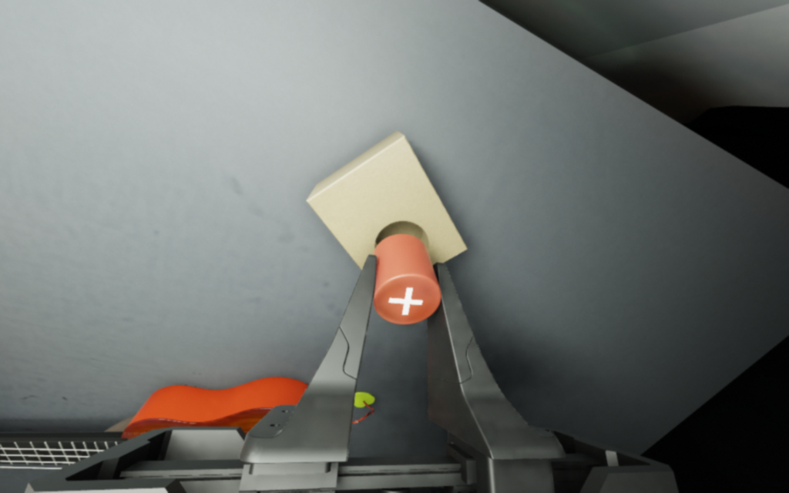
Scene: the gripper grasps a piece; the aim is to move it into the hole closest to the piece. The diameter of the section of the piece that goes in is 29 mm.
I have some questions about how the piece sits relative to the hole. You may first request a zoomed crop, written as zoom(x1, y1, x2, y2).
zoom(320, 180, 460, 320)
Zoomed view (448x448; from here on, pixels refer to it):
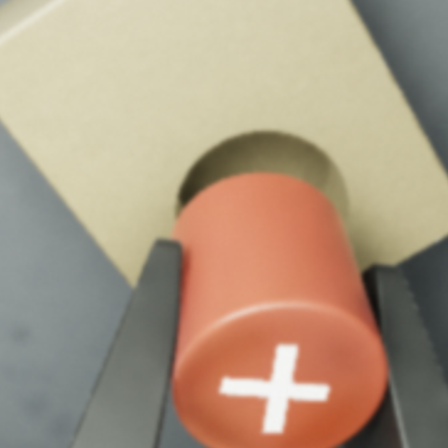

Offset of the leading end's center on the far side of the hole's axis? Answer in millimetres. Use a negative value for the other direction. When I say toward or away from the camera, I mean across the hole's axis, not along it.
-2.2

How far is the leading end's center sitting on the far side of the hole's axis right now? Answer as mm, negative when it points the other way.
-2.2

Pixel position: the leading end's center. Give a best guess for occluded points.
x=257, y=247

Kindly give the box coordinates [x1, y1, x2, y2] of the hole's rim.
[175, 130, 348, 288]

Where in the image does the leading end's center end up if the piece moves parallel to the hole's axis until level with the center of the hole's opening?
x=247, y=205

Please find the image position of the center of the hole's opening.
x=263, y=213

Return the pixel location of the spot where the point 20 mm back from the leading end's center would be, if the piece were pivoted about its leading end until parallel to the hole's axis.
x=273, y=313

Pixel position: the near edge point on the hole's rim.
x=242, y=133

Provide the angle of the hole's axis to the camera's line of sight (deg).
26

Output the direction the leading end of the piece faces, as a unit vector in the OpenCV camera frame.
[-0.10, -0.54, 0.84]

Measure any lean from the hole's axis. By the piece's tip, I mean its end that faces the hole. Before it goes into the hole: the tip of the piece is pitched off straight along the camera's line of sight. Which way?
Toward the lens

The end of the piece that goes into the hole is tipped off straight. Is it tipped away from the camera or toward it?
toward
